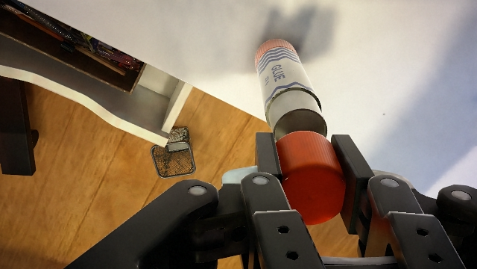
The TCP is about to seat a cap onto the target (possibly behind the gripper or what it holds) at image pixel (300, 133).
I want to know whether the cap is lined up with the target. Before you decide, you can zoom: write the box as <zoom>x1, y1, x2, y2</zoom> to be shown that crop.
<zoom>210, 80, 360, 230</zoom>
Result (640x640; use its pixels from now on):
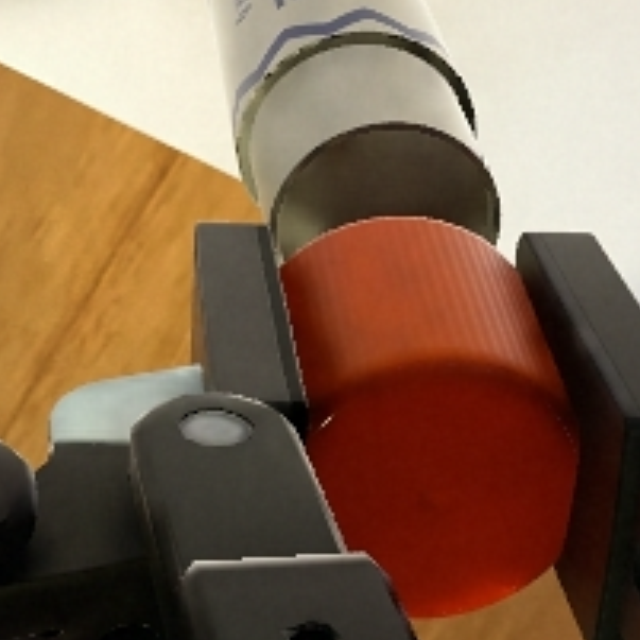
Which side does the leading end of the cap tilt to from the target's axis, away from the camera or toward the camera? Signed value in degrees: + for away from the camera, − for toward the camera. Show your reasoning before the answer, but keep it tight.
If it were straight, the cap would be seen about 34° from end-on
It's seen about 33° from end-on
Its back end leans 34 - 33 = 1° toward the camera, so its leading end points away from the camera
=> 1
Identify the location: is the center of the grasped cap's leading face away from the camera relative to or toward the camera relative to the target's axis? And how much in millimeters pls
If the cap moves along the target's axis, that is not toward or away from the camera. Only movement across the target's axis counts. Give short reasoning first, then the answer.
Leading end at (389, 342), target at (384, 227)
Gap along the axis ≈ 16.2 mm
Pushed straight on, it lands at (363, 256)
Its miss has a component of 21.8 px away from the camera
Scale that way ≈ 8.51 px/mm
Offset = 21.8 / 8.51 = 2.6 mm
=> away, 2.6 mm
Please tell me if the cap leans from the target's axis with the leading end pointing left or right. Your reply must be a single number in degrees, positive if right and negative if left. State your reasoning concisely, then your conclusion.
Leading end at (389, 342)
20 mm back along its center line: (423, 468)
If it were straight, that would be at (427, 470)
The difference has a component of 3.3 px left
At about 12.02 px/mm, that's 3.3 / 12.02 = 0.3 mm
Its back end leans asin(0.3 / 20) = 1° that way, so its leading end points right
=> 1
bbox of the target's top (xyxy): [267, 121, 500, 326]
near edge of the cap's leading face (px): (350, 222)
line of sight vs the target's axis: 30°
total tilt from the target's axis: 1°
